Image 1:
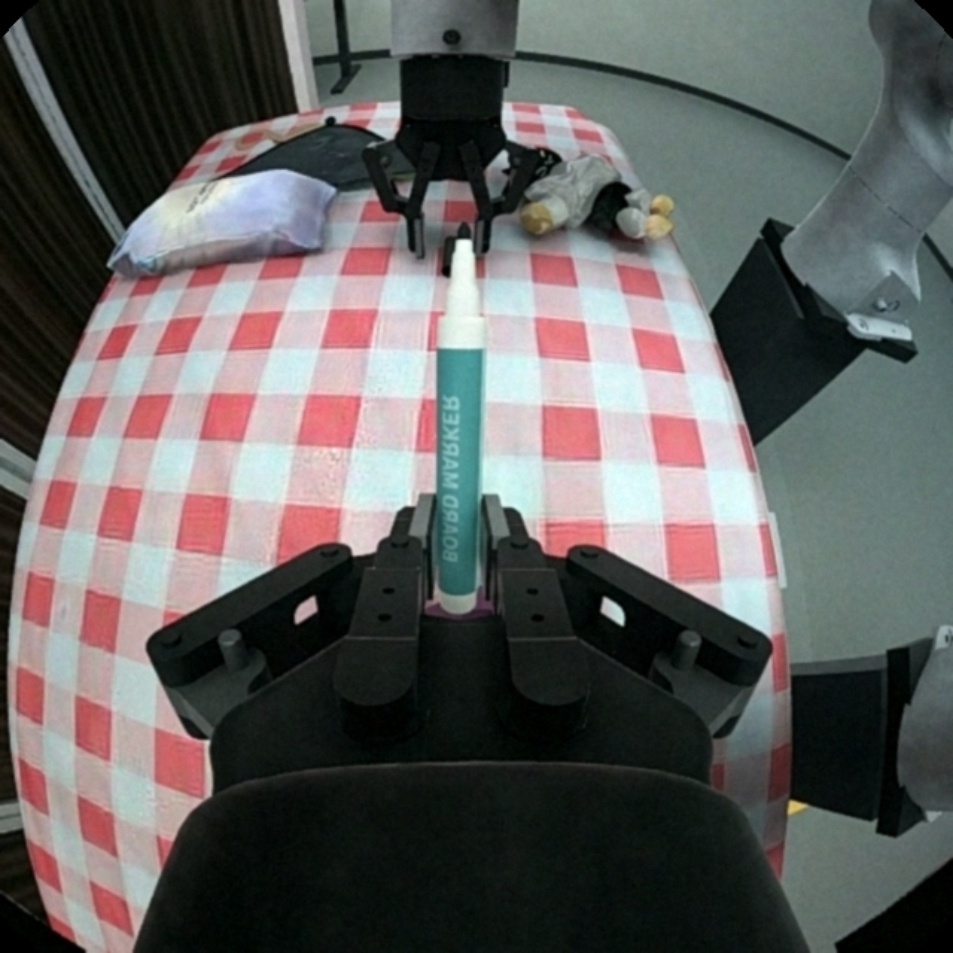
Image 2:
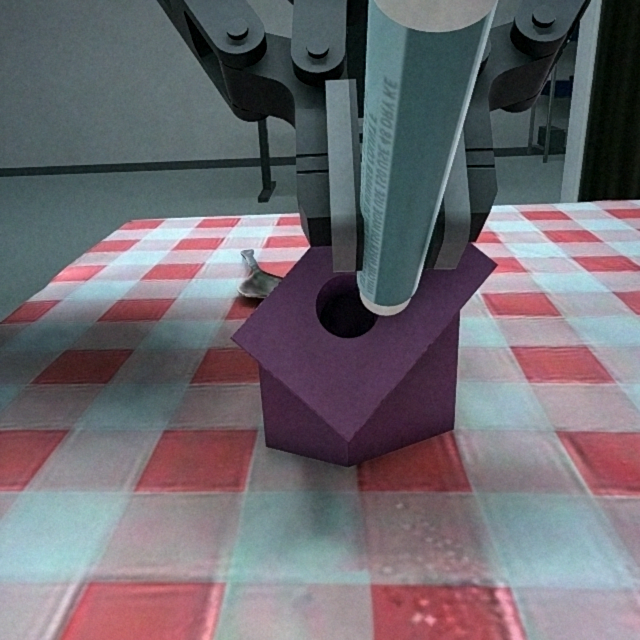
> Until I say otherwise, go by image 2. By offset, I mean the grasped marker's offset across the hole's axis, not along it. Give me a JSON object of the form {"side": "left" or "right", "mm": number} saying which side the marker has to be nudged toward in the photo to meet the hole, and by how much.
{"side": "left", "mm": 10}

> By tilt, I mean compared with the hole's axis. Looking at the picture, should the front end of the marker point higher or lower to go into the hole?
higher

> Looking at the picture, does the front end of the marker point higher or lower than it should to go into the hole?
lower

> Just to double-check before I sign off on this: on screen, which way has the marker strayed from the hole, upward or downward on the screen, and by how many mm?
Upward, 3 mm
